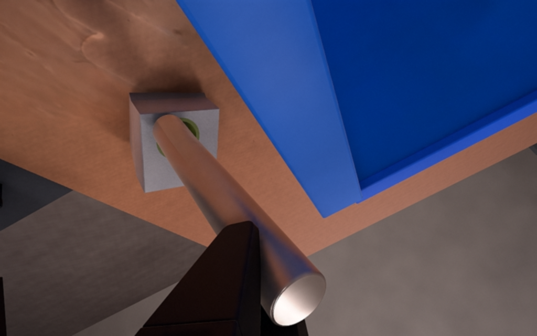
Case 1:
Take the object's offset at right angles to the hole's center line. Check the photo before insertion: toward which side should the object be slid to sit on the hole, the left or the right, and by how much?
The right, 7.1 mm

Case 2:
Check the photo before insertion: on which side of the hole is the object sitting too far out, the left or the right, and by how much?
The left, 7.1 mm

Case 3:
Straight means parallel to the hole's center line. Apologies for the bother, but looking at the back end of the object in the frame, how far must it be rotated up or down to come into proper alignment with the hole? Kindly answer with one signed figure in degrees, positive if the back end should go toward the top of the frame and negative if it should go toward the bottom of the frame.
-3°

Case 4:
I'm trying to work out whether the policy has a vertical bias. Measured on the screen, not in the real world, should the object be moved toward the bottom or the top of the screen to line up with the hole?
Bottom

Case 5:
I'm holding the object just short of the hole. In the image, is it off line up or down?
up

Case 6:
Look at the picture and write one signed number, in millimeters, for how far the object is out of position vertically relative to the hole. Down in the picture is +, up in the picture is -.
-11.5 mm
